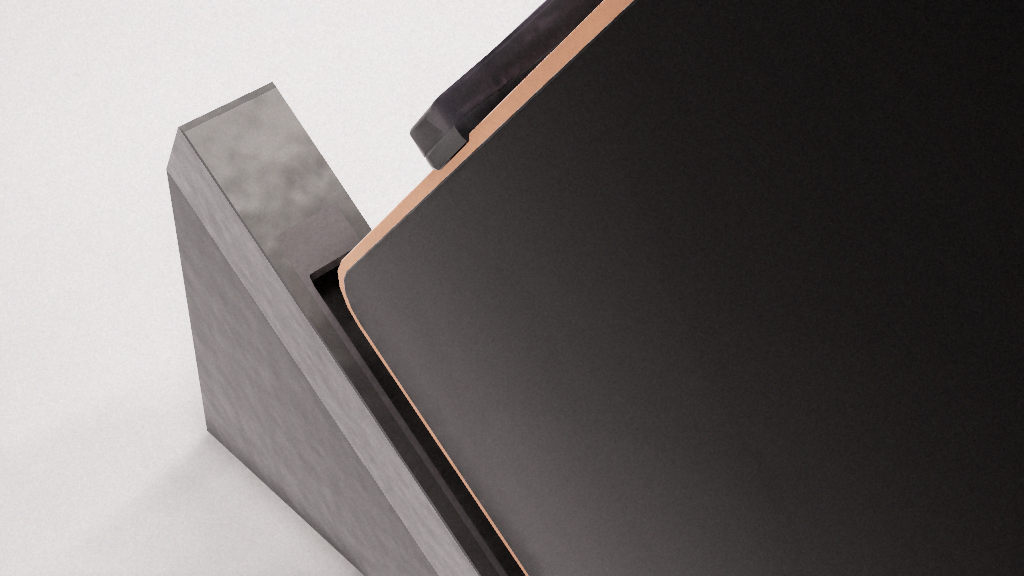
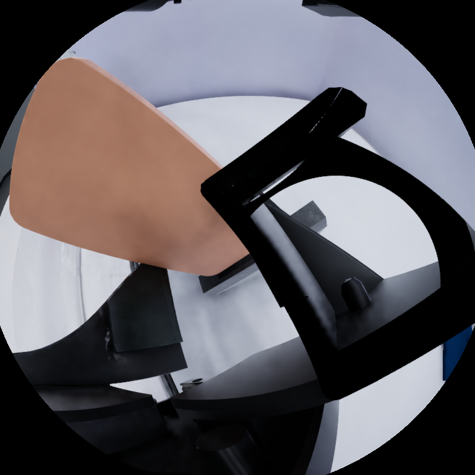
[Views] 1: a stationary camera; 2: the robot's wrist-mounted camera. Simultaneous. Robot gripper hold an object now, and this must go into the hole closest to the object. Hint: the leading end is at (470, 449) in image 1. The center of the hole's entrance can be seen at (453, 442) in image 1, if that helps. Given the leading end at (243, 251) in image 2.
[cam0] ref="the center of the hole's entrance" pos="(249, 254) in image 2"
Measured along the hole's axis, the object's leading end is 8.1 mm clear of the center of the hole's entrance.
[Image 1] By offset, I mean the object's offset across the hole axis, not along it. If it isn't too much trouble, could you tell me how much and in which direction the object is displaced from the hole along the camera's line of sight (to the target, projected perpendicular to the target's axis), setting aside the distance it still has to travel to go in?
1 mm toward the camera

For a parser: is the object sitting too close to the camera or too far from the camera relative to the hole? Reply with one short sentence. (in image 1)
It is too close to the camera.

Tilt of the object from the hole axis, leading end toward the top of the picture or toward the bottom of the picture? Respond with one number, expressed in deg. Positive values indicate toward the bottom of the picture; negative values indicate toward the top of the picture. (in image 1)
-1

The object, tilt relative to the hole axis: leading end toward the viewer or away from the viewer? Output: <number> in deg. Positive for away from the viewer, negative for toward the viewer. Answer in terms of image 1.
-1

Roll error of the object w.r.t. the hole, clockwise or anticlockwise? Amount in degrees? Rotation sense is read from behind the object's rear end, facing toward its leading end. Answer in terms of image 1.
0 deg

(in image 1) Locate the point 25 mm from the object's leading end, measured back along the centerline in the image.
(532, 431)

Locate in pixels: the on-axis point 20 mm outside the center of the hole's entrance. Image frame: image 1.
(496, 427)

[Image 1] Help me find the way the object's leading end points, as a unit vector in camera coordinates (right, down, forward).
[-0.41, 0.24, 0.88]

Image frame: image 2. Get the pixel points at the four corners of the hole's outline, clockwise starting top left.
(215, 269), (283, 225), (289, 234), (218, 279)

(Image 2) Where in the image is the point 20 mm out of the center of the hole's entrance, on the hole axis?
(238, 248)

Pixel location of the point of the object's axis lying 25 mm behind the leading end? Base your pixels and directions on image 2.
(226, 244)

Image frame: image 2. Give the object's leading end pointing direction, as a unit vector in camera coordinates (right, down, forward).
[0.51, 0.27, 0.81]

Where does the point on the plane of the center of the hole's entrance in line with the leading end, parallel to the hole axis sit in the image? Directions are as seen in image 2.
(247, 253)

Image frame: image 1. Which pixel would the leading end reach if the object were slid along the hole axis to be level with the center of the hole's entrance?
(453, 454)
